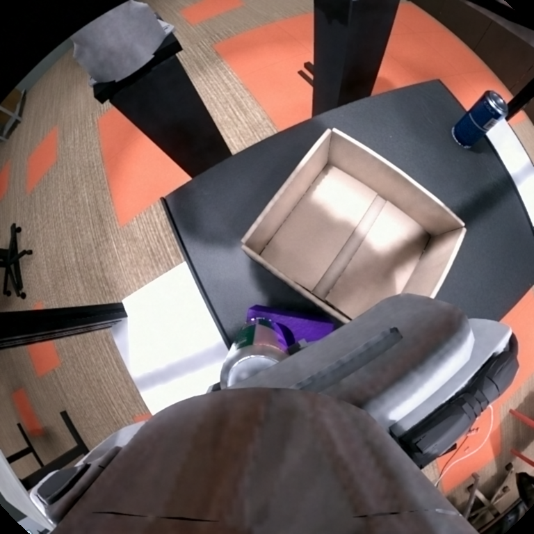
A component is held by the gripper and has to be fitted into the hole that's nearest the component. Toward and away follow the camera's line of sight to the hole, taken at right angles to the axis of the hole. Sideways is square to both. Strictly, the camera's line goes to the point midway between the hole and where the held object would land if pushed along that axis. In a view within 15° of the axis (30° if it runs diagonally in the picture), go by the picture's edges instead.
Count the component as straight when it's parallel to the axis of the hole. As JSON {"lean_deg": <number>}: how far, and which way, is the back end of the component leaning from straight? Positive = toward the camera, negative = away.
{"lean_deg": 4.2}
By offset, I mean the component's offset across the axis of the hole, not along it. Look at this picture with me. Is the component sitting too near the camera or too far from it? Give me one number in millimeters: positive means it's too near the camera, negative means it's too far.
+4.6 mm
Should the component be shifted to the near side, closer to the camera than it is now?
No
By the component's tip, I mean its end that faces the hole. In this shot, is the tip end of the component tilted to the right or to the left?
It's tilted to the left.
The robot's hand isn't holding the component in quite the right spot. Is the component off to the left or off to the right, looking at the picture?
It's off to the left.
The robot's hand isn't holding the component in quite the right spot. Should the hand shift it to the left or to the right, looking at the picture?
It should shift it to the right.
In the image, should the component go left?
No
